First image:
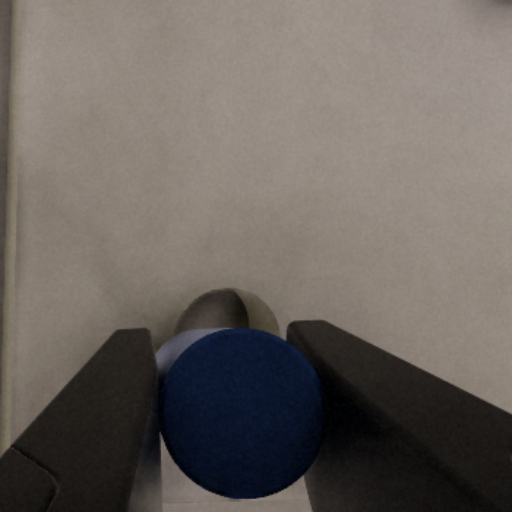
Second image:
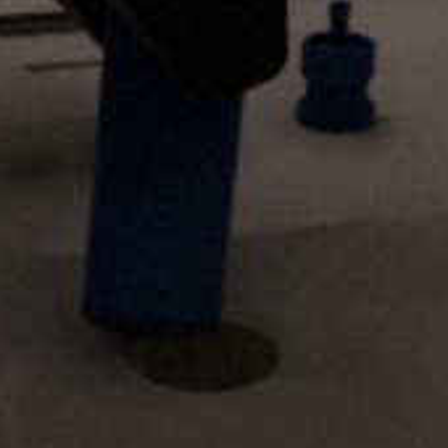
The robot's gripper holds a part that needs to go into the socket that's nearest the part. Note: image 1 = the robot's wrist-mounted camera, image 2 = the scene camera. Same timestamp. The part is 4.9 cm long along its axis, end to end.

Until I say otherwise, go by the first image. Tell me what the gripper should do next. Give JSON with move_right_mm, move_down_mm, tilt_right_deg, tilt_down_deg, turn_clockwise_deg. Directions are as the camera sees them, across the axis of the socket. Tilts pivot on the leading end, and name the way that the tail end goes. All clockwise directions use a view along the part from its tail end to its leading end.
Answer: {"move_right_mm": 4.7, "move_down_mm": -5.1, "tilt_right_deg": 13, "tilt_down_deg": 10, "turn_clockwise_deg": 0}
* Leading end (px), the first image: [201, 384]
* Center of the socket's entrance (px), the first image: [227, 344]
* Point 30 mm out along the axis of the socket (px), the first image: [310, 393]
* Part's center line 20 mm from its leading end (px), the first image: [214, 393]
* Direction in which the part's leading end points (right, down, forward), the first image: [0.03, 0.14, 0.99]
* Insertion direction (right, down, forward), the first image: [-0.19, -0.04, 0.98]
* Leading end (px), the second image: [150, 324]
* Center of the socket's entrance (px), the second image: [205, 354]
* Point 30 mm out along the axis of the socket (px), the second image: [205, 103]
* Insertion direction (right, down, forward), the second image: [-0.03, 0.89, 0.46]
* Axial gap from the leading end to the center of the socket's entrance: 2.4 mm
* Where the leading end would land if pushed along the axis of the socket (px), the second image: [150, 342]
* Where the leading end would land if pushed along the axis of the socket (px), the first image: [197, 380]
